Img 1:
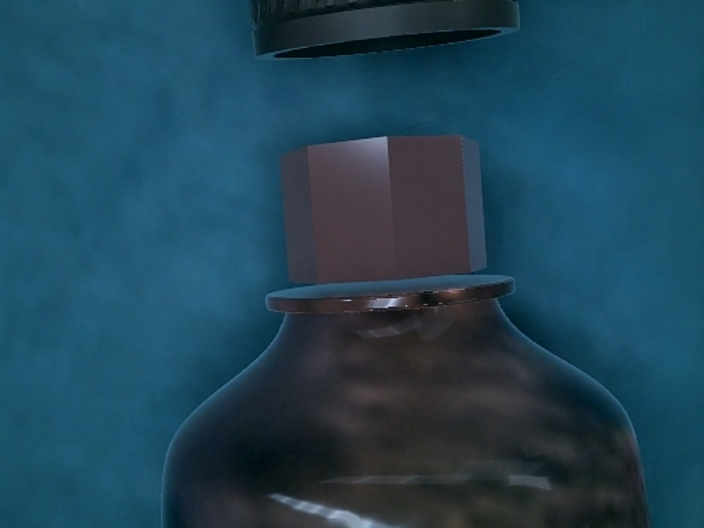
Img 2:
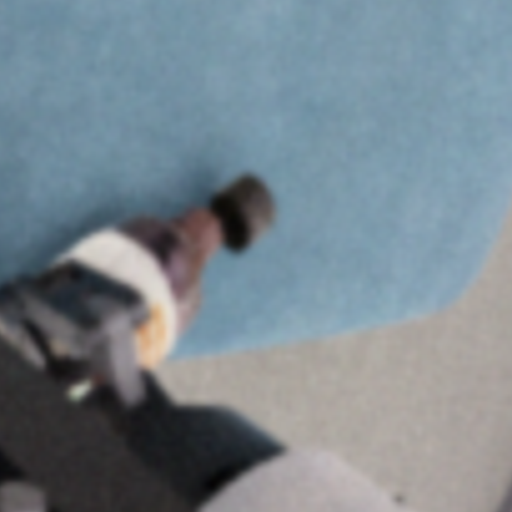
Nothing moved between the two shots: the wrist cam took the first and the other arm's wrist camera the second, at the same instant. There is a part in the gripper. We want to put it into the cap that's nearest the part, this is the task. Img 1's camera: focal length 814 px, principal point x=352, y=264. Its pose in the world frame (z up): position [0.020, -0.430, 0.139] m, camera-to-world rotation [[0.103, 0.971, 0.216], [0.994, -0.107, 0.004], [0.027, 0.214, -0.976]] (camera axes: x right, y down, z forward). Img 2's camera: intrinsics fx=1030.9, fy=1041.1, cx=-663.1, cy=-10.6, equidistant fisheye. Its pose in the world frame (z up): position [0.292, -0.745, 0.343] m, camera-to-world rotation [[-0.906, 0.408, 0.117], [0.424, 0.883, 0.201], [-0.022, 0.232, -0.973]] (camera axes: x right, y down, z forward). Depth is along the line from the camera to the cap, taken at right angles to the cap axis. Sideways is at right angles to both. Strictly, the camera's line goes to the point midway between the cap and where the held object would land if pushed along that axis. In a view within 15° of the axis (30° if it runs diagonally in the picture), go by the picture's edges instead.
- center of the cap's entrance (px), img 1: x=386, y=44
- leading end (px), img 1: x=379, y=148
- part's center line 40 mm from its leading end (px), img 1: x=402, y=459
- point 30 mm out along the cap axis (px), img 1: x=409, y=292
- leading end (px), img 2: x=202, y=228
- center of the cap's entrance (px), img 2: x=229, y=223
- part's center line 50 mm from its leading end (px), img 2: x=136, y=289
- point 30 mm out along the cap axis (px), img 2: x=184, y=256
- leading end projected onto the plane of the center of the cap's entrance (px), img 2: x=220, y=214
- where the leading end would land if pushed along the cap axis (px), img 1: x=369, y=49

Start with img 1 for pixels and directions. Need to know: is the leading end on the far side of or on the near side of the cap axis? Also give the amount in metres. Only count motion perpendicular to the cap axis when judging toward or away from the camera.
Unclear from this view: probably between 0.002 m to the near side and 0.010 m to the far side. I'd look again from closer, or from another side.

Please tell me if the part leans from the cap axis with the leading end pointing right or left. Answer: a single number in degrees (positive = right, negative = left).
+1

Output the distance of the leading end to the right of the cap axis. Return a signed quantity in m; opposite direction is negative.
-0.002

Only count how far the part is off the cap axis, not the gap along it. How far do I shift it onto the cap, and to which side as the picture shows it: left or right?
2 mm to the right

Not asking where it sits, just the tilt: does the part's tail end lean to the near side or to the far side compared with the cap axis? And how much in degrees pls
near side, 9 degrees

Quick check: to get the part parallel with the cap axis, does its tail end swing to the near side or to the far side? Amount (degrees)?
far side, 9 degrees

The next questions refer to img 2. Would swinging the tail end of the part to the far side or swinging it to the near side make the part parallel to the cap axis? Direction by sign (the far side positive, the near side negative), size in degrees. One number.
+8
